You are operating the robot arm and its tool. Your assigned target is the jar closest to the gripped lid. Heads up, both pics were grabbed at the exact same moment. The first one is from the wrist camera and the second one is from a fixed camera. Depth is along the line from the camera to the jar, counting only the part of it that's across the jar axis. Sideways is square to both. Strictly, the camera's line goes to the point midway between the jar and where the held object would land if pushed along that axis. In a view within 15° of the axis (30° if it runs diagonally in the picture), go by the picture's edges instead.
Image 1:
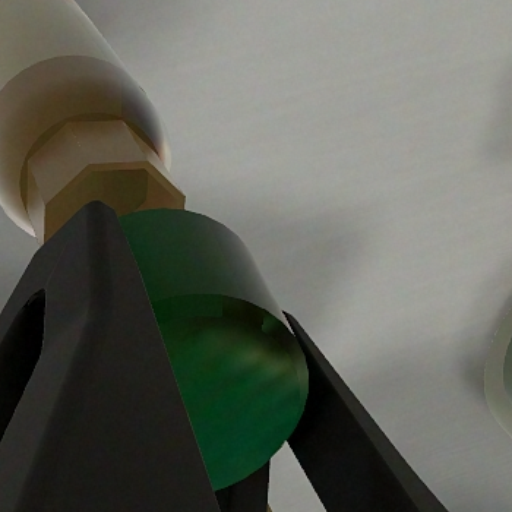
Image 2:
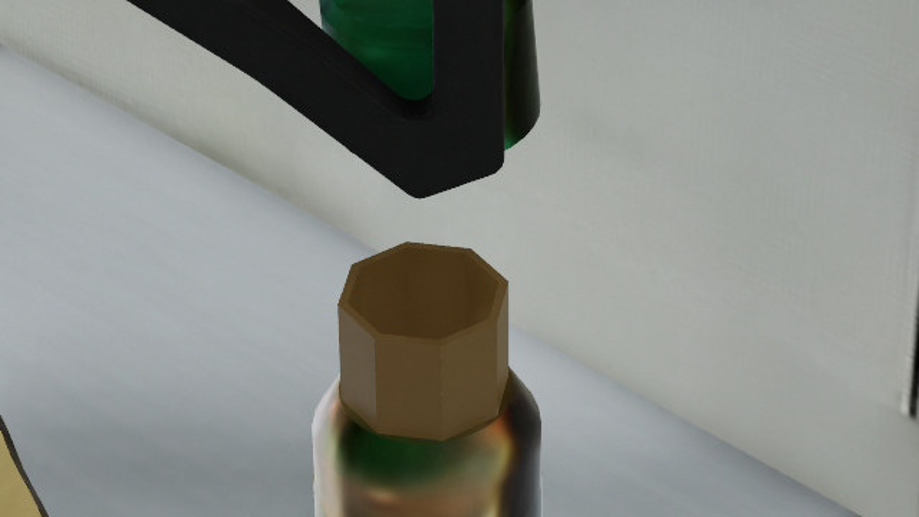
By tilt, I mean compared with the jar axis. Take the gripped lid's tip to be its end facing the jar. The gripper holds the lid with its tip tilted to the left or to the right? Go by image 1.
The tip is tilted to the right.
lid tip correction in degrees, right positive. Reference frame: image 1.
-5
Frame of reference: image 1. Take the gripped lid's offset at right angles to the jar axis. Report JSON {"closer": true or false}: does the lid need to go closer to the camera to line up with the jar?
{"closer": false}
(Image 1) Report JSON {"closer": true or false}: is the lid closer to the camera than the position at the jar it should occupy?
{"closer": true}
